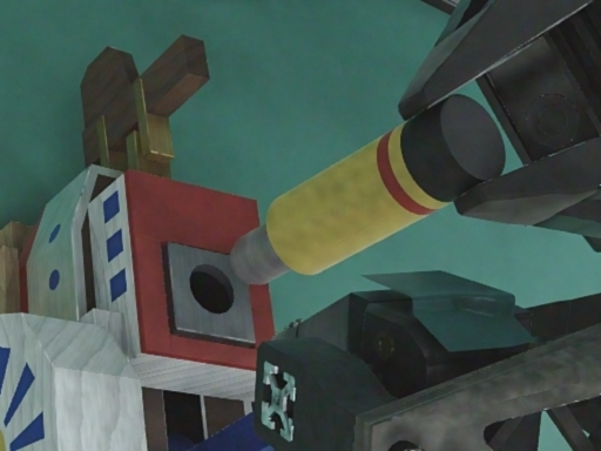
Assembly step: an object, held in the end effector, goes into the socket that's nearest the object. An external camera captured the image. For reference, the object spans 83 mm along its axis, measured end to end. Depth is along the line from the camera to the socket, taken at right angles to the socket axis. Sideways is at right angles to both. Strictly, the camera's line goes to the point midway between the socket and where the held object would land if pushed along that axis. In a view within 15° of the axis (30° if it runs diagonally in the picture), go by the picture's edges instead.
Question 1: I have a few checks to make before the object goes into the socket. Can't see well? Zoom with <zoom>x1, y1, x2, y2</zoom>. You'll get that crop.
<zoom>140, 110, 400, 370</zoom>
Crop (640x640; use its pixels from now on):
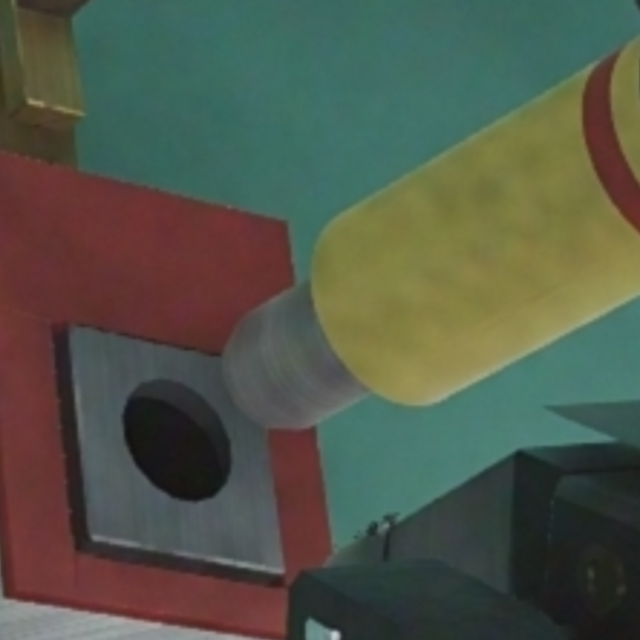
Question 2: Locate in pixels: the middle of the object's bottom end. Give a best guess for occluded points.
(263, 378)
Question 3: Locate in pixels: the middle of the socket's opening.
(177, 440)
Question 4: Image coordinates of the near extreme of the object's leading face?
(229, 402)
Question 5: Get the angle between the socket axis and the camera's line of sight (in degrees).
44.2
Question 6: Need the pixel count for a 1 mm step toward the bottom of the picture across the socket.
9.1
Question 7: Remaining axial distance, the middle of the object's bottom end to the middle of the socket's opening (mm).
13.6 mm
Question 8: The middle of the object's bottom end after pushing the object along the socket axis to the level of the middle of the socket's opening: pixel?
(192, 430)
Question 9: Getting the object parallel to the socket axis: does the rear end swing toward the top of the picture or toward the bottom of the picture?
Up
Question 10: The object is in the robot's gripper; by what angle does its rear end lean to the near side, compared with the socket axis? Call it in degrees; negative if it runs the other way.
0.0
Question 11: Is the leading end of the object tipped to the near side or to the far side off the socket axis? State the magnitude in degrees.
0.0°
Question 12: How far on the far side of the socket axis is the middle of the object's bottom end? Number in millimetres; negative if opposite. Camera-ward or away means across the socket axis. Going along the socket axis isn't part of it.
2.8
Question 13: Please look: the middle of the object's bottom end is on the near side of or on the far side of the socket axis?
Far side
